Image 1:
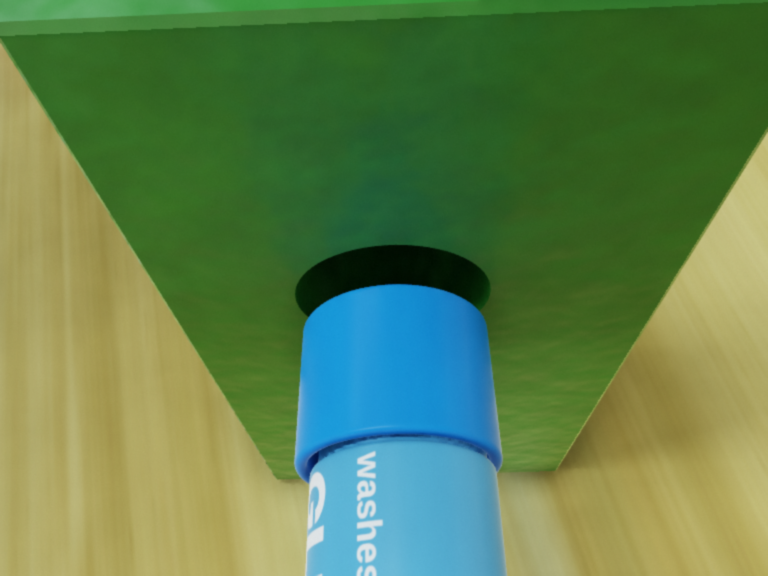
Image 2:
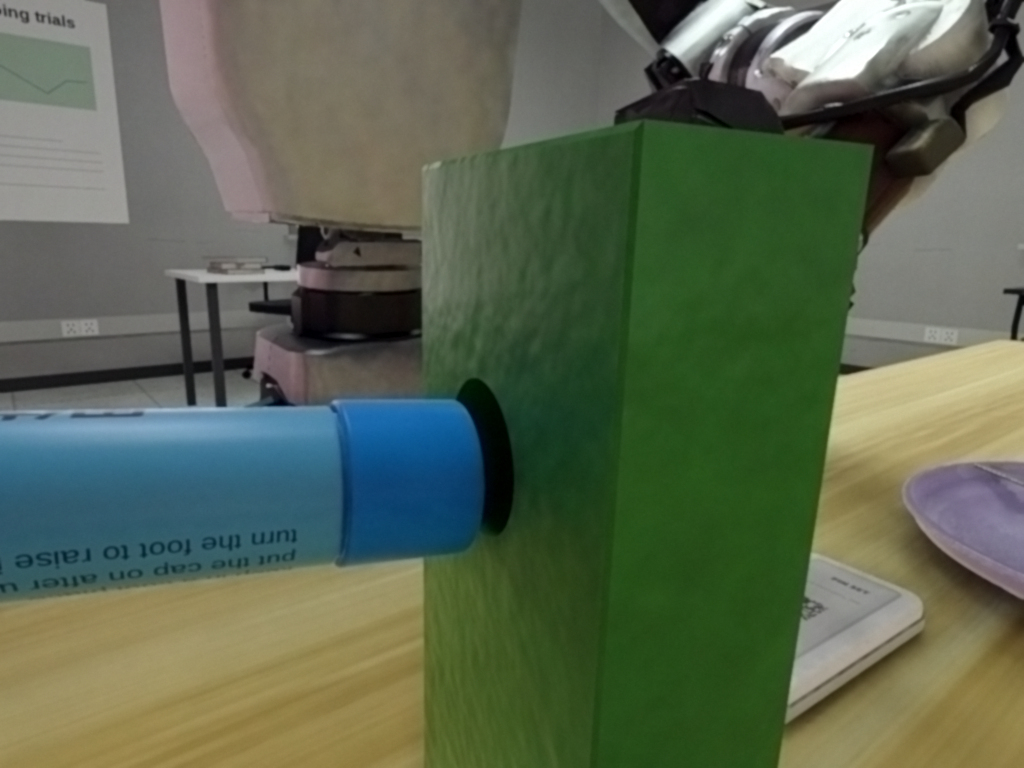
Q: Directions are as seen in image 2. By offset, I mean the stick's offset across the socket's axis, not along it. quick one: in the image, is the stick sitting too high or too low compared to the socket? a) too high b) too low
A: b
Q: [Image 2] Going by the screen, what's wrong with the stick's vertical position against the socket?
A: It's low
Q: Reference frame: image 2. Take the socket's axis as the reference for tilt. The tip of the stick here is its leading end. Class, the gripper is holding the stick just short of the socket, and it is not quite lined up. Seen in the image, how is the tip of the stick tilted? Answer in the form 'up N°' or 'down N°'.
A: down 4°
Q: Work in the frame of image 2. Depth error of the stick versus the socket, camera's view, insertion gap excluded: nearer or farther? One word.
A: farther
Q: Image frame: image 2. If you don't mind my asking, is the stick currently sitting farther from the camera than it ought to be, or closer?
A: farther
